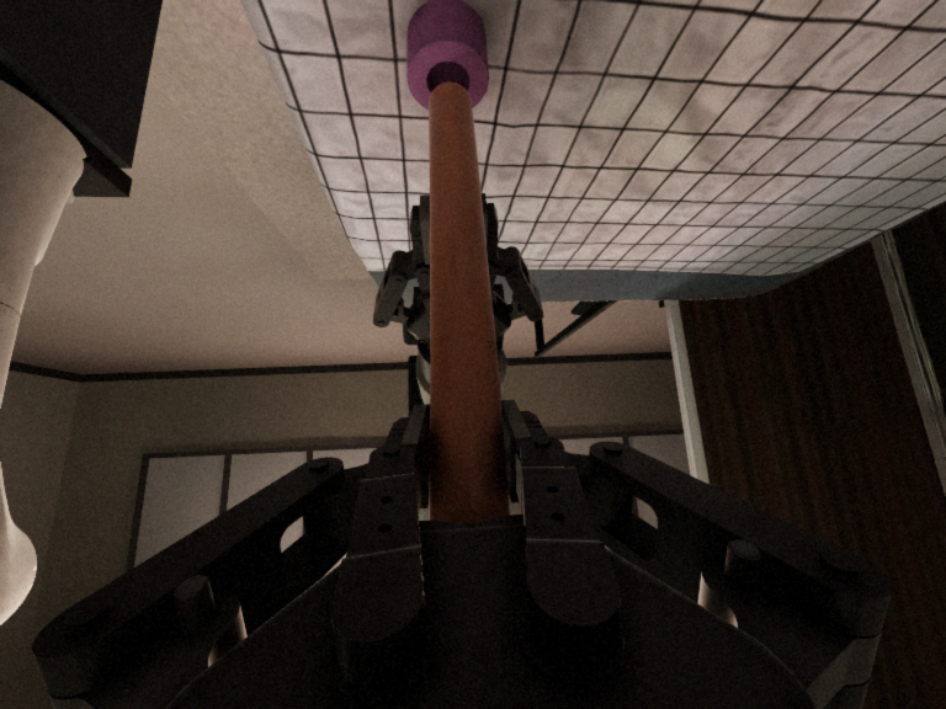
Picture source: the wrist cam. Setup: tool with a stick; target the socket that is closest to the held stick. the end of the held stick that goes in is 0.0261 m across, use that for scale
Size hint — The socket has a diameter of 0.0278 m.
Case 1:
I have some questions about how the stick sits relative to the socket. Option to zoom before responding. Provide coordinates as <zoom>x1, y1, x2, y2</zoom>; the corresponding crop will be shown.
<zoom>320, 0, 600, 280</zoom>
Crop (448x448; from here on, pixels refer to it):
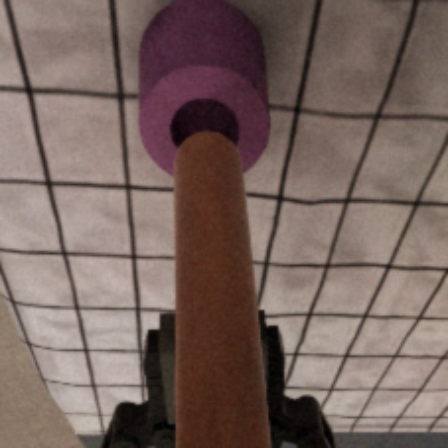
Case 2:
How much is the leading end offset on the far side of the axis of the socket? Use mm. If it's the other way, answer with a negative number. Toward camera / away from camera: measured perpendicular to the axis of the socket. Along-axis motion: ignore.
-8.6
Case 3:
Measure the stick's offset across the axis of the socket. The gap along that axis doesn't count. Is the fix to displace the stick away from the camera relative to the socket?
Yes
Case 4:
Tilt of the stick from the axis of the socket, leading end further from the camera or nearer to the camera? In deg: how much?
further, 15.0°
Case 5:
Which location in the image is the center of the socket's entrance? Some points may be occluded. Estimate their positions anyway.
(205, 131)
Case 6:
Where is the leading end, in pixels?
(208, 166)
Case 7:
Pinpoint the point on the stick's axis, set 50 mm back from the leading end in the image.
(212, 250)
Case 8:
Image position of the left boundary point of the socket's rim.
(170, 132)
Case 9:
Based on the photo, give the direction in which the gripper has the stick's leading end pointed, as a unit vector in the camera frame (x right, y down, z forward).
[-0.05, -0.88, 0.48]
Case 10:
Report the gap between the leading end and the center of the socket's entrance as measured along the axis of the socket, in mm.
25.9 mm
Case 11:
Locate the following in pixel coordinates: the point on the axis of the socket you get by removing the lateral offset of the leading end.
(207, 185)
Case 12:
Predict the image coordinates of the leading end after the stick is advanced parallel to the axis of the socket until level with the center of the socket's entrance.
(206, 111)
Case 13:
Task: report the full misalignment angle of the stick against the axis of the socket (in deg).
15.0°
